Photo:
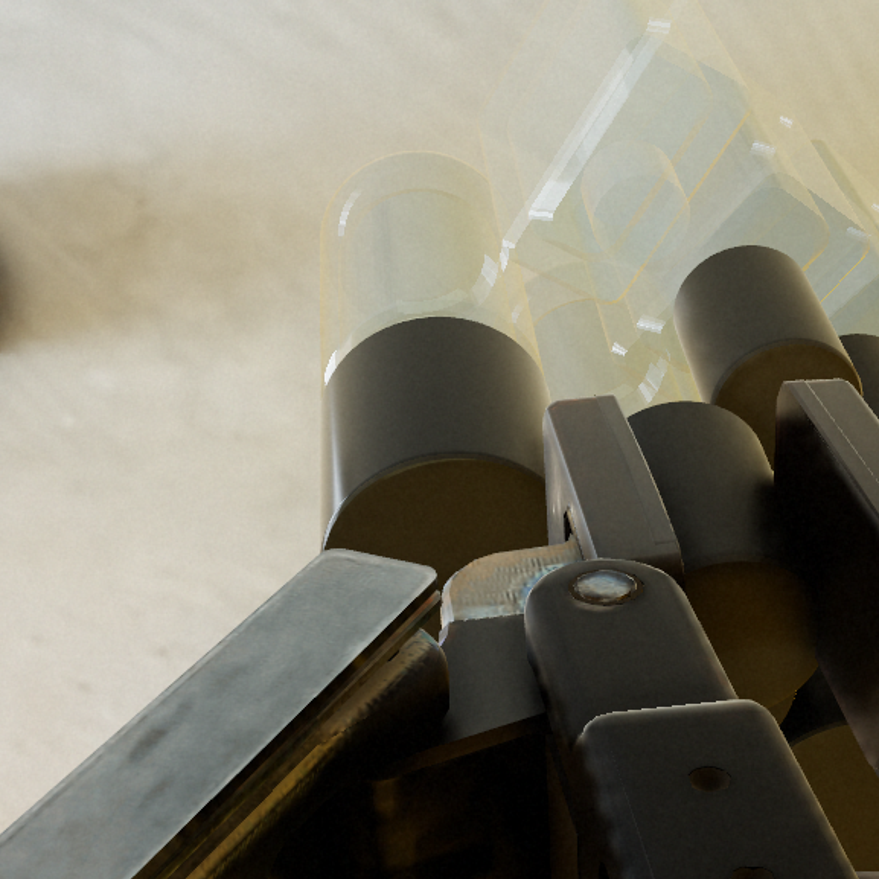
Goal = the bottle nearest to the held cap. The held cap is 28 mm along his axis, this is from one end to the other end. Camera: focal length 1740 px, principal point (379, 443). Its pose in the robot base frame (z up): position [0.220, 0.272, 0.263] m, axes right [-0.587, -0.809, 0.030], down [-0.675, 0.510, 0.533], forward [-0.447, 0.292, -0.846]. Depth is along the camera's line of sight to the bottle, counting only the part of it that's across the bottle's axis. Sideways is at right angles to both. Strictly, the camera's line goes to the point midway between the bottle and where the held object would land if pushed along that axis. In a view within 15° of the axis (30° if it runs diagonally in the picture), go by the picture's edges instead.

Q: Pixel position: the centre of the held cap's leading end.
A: (674, 479)
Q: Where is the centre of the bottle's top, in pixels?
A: (641, 220)
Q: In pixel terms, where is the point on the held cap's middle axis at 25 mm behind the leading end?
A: (723, 627)
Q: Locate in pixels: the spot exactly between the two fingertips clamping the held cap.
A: (693, 478)
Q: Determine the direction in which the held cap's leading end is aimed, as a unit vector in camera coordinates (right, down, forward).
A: [-0.04, -0.54, 0.84]
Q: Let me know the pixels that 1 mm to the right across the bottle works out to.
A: 8.0
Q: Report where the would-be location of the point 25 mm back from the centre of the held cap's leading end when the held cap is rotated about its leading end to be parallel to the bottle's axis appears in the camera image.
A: (721, 626)
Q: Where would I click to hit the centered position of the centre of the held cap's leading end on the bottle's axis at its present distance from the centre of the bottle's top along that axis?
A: (716, 422)
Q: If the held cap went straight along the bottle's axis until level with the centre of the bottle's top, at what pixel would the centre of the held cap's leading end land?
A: (608, 270)
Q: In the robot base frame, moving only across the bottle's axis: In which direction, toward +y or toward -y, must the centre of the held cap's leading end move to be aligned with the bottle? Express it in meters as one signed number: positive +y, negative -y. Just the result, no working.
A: -0.007
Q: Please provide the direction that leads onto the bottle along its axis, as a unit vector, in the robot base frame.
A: [0.00, 0.00, -1.00]
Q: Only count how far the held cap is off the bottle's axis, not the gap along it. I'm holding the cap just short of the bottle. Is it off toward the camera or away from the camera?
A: It's off away from the camera.
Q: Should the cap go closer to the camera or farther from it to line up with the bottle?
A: Closer
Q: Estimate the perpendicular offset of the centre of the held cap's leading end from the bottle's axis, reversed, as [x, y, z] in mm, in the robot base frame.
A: [3.5, -7.1, 0.0]
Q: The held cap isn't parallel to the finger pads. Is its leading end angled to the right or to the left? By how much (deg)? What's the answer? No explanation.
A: right, 0.3°
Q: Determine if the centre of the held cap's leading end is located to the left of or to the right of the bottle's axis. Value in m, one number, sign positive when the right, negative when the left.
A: -0.006
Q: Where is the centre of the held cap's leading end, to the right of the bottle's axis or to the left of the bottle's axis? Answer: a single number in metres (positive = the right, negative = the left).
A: -0.006
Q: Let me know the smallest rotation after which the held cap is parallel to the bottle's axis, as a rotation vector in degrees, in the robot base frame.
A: [0, 0, 0]
